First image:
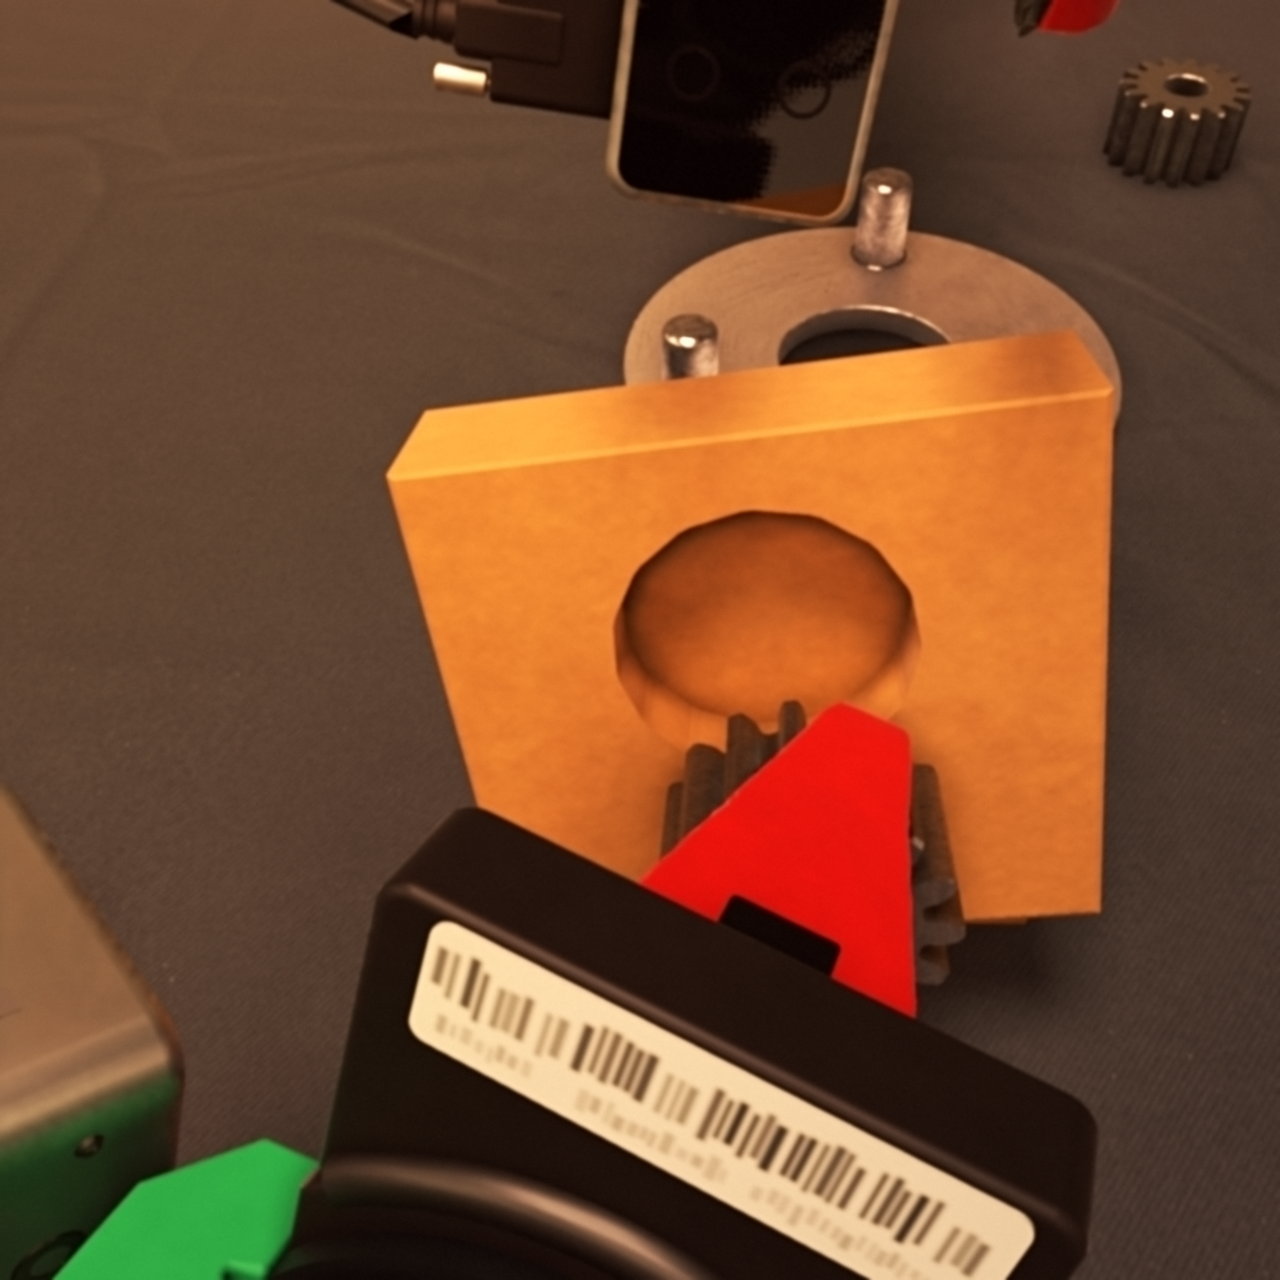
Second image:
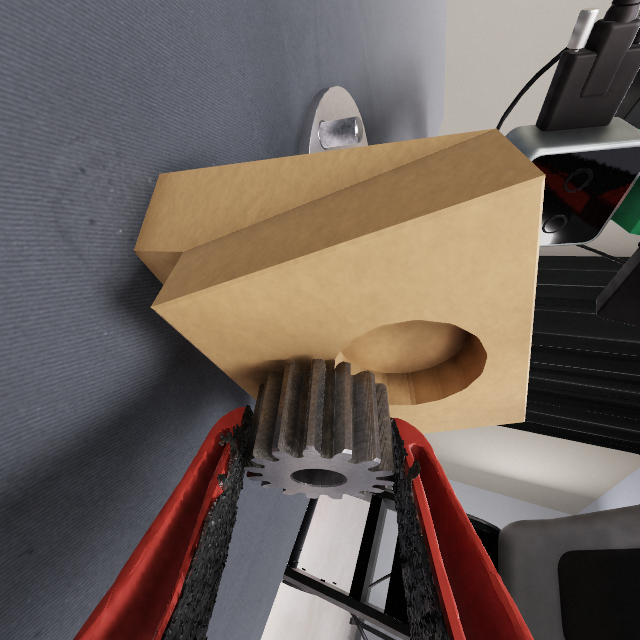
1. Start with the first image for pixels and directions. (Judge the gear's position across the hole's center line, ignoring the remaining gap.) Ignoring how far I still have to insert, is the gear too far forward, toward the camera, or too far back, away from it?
It's too far back.
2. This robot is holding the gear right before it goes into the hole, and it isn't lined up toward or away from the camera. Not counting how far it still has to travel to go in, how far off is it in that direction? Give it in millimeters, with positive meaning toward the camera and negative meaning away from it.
-28.0 mm
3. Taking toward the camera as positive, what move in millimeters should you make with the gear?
28.0 mm
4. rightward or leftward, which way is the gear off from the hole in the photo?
rightward
